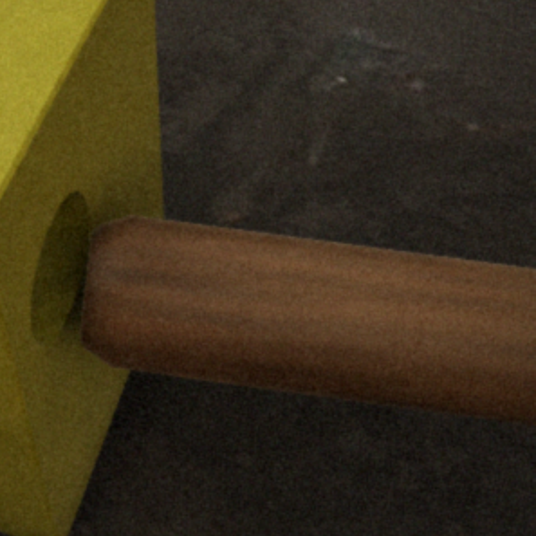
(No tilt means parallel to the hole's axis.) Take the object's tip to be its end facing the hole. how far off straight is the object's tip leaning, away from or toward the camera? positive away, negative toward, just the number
-15°
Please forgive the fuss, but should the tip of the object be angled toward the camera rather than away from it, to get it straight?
No
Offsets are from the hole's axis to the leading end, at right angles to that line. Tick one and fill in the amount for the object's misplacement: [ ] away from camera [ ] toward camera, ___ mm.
Away from camera, 3 mm
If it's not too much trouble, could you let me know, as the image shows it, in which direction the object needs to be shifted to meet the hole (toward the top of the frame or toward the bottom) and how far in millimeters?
Toward the top of the frame, 2 mm
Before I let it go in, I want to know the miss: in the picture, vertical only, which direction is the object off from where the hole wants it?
Down
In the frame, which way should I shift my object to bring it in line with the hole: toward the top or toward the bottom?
top
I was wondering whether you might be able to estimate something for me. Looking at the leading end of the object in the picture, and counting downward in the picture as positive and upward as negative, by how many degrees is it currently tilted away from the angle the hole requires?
+7°
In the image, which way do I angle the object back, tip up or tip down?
Tip up
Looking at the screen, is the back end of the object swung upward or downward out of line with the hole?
upward
